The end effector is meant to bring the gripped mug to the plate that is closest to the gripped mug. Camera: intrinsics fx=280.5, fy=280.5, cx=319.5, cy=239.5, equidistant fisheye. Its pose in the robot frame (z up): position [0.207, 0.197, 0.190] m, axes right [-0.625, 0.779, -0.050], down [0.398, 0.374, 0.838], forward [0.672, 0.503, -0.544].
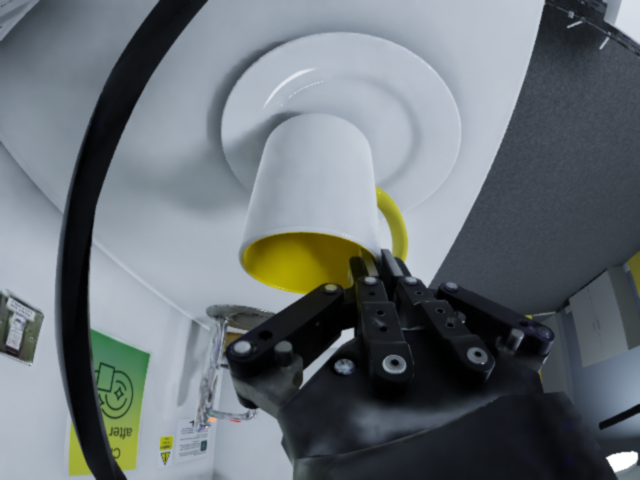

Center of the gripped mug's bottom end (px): (317, 156)
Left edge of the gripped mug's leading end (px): (265, 155)
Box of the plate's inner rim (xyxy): [226, 40, 456, 222]
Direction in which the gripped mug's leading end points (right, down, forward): [0.05, -0.85, 0.53]
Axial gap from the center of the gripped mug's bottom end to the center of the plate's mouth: 2 mm
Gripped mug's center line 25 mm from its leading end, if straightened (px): (315, 179)
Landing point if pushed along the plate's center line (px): (317, 155)
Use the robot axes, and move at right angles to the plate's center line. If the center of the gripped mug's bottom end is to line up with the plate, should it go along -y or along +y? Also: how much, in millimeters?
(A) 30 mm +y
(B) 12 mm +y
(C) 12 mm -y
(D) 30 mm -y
B
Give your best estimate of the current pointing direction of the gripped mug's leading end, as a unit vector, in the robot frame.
[-0.01, -0.01, -1.00]
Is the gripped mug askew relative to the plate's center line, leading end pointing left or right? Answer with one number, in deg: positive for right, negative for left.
-0.3
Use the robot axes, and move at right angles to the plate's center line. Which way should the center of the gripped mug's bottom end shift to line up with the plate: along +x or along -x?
-x
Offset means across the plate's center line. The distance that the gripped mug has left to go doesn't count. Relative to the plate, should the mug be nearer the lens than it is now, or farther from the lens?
Nearer
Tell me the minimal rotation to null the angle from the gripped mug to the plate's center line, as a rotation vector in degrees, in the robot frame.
[1, 0, 0]
